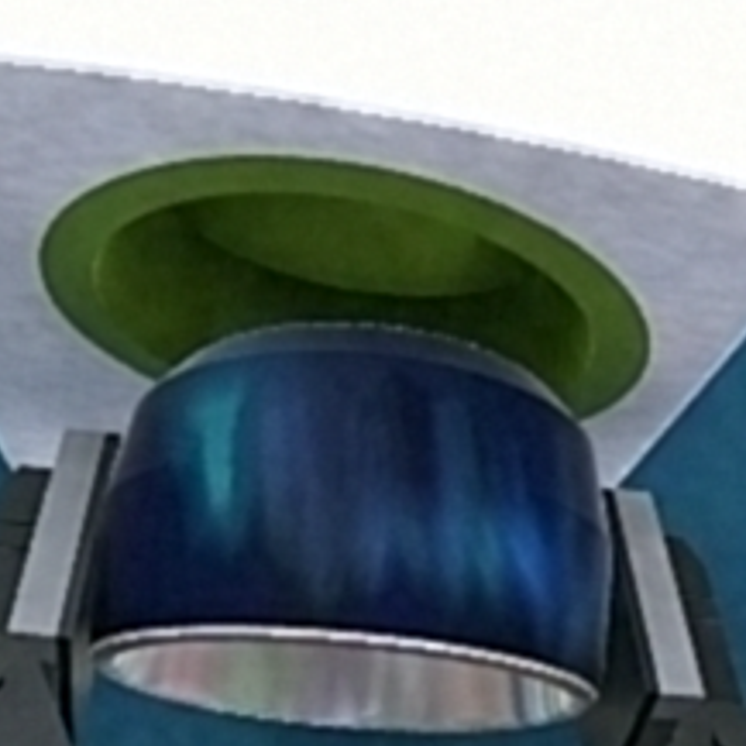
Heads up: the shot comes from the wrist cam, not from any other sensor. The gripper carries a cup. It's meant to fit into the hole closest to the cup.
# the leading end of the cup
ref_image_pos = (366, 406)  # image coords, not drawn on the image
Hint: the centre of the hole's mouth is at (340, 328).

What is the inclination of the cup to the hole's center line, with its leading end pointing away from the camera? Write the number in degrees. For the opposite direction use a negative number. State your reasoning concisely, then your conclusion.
If it were straight, the cup would be seen about 68° from end-on
It's seen about 68° from end-on
Its rear end leans 68 - 68 = 0°
=> 0
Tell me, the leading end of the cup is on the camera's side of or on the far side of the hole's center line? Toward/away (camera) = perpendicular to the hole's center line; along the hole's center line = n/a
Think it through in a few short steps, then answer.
Leading end at (366, 406), hole at (340, 328)
Gap along the axis ≈ 8.8 mm
Pushed straight in, it lands at (376, 344)
Its miss has a component of 10.0 px away from the camera
Scale that way ≈ 3.25 px/mm
Offset = 10.0 / 3.25 = 3.1 mm
=> Far side
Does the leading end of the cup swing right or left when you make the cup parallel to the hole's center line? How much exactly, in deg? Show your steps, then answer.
Leading end at (366, 406)
30 mm back along its center line: (346, 636)
If it were straight, that would be at (329, 635)
The difference has a component of 16.9 px right
At about 8.29 px/mm, that's 16.9 / 8.29 = 2.0 mm
Its rear end leans asin(2.0 / 30) = 4° that way, so its leading end points left
=> Right, 4 degrees
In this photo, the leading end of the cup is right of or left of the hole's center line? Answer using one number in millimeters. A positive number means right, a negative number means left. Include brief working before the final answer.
Leading end at (366, 406), hole at (340, 328)
Gap along the axis ≈ 8.8 mm
Pushed straight in, it lands at (376, 344)
Its miss has a component of 38.7 px right
Scale that way ≈ 7.77 px/mm
Offset = 38.7 / 7.77 = 5.0 mm
=> 5.0
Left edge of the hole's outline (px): (93, 289)
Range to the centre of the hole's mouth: 16.1 cm
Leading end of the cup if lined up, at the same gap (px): (328, 390)
